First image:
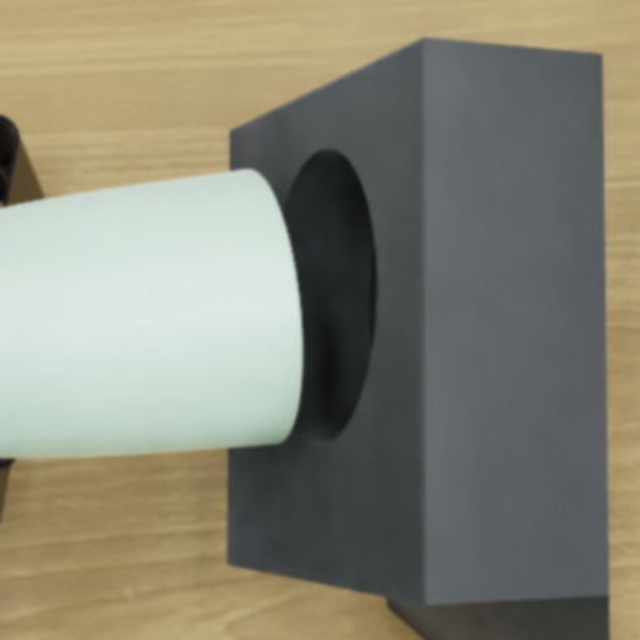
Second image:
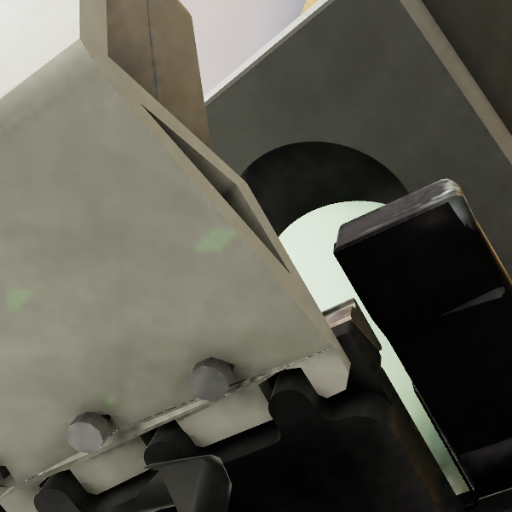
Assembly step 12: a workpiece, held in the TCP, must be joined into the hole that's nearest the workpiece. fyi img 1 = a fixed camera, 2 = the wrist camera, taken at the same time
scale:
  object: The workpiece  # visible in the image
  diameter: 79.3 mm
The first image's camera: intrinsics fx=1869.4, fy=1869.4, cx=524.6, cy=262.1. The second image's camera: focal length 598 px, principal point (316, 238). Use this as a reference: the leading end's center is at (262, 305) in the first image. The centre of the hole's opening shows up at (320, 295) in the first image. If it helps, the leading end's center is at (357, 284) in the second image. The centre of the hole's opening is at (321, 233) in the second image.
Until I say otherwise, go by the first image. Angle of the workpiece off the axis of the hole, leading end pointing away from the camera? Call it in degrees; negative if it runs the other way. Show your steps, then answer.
If it were straight, the workpiece would be seen about 72° from end-on
It's seen about 75° from end-on
Its back end leans 75 - 72 = 3° away from the camera, so its leading end points toward the camera
Answer: -3

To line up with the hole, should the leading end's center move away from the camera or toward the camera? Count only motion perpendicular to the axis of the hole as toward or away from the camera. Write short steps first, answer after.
The first image: leading end at (262, 305), hole at (320, 295)
The second image: leading end at (357, 284), hole at (321, 233)
Let g be the gap along the axis, d the offset away from the first image's camera, and s the offset downward in the first image
s ≈ 3.1 mm
In the first image it looks 16.2 mm out along the axis: 0.94 g + 0.35 d = 16.2
In the second image it looks 20.6 mm across the axis (right is positive): 0.76 d + 0.66 s = 20.6
Solving: g = 8.1 mm, d = 24.4 mm
Answer: Toward

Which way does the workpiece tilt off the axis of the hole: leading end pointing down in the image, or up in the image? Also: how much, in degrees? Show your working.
Leading end at (262, 305)
50 mm back along its center line: (84, 324)
If it were straight, that would be at (86, 301)
The difference has a component of 23.5 px down in the image
At about 3.68 px/mm, that's 23.5 / 3.68 = 6.4 mm
Its back end leans asin(6.4 / 50) = 7° that way, so its leading end points up in the image
Answer: 7° up

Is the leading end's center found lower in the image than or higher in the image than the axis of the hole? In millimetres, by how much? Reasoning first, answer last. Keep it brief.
Leading end at (262, 305), hole at (320, 295)
Gap along the axis ≈ 8.2 mm
Pushed straight in, it lands at (290, 306)
Its miss has a component of 11.3 px down in the image
Scale that way ≈ 3.58 px/mm
Offset = 11.3 / 3.58 = 3.2 mm
Answer: 3.2 mm lower
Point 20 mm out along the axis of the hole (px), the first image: (250, 293)
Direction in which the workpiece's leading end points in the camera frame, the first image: [0.92, -0.10, 0.39]
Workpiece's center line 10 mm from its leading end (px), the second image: (358, 298)
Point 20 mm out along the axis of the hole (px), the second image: (313, 259)
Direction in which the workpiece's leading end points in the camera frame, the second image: [0.02, -0.51, 0.86]
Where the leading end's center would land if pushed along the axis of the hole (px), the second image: (359, 273)

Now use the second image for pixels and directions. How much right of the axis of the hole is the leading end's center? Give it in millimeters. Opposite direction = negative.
19.6

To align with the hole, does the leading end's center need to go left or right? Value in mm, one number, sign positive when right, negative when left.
-19.6

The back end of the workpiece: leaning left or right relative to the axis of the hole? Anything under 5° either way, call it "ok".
Right

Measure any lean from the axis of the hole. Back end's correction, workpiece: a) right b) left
b
